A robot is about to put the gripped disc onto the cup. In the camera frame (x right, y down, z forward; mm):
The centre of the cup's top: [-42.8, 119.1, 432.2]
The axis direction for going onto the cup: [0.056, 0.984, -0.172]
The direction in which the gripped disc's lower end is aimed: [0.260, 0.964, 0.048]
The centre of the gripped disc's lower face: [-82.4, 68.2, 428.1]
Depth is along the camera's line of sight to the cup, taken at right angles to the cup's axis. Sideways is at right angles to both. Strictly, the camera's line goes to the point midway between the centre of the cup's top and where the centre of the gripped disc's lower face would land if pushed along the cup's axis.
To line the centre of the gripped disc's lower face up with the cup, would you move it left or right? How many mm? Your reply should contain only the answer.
38.2 mm right
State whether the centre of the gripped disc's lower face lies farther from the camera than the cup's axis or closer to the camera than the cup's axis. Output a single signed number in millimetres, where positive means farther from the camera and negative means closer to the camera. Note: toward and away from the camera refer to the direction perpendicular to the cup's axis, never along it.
-7.4
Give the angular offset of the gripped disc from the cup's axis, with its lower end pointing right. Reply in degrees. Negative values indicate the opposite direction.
+13.6
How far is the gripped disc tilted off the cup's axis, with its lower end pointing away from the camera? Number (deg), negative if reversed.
+10.8
